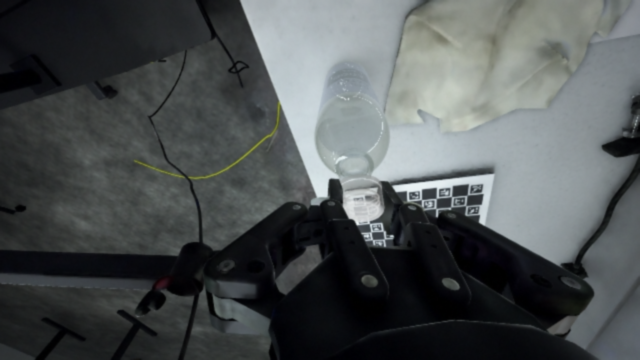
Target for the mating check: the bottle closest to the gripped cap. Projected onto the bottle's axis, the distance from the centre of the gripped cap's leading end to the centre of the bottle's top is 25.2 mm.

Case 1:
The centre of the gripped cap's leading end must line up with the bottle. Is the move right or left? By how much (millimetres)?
2 mm left

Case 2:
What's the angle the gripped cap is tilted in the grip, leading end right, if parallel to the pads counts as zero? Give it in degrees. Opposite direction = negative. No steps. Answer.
0

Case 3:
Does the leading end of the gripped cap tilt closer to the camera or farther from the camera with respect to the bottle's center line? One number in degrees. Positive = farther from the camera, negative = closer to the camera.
-18

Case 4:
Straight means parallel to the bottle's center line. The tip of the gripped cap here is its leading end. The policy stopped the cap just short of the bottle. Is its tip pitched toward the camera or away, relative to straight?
Its tip is pitched toward the camera.
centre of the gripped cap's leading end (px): (358, 187)
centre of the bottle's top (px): (354, 168)
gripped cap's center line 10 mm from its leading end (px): (359, 200)
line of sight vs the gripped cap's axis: 55°
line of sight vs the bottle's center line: 33°
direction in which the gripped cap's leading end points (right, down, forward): [0.03, -0.80, 0.60]
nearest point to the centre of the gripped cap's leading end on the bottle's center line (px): (356, 188)
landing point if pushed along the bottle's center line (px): (356, 168)
